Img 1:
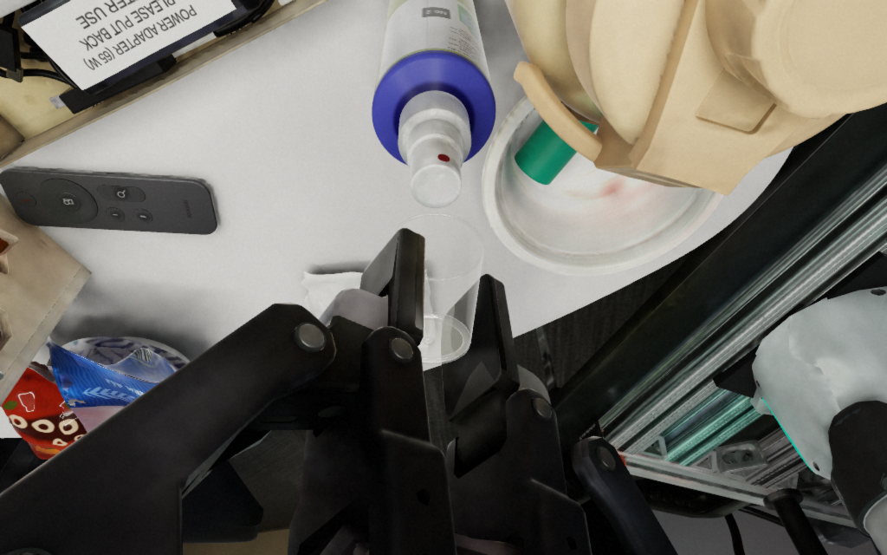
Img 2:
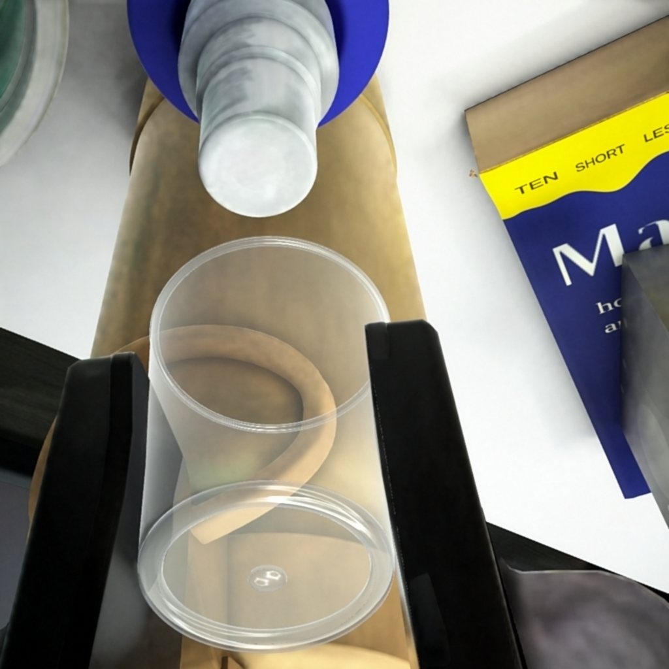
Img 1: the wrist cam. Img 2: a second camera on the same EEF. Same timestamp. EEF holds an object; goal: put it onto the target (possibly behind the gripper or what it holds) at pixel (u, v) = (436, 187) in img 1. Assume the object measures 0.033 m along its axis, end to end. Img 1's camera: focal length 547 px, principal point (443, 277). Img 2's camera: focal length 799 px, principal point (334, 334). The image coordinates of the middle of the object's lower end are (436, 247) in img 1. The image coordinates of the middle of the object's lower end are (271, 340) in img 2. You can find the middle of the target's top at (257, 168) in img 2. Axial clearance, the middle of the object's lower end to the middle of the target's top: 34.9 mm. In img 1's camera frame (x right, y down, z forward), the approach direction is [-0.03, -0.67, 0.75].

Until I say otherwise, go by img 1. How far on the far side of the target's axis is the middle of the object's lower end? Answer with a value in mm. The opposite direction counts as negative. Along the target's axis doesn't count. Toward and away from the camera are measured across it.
-2.0
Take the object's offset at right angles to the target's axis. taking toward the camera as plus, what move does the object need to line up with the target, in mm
-2.0 mm
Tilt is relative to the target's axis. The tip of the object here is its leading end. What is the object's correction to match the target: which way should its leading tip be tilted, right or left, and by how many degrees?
Left, 5 degrees
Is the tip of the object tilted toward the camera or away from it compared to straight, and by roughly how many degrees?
Toward the camera, 6°
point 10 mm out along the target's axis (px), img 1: (436, 204)
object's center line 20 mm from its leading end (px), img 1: (432, 300)
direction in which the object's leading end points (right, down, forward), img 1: [0.05, -0.74, 0.67]
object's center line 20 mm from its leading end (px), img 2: (269, 465)
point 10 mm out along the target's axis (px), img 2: (257, 208)
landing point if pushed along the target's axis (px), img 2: (270, 175)
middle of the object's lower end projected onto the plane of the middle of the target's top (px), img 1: (434, 182)
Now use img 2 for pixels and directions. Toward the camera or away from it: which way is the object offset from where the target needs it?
Away
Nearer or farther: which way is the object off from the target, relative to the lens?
Farther
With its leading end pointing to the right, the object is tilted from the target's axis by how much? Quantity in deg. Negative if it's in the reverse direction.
+1
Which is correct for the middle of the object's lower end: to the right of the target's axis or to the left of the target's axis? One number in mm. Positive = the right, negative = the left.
+1.8
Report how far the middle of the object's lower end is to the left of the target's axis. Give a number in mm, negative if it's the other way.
-1.8
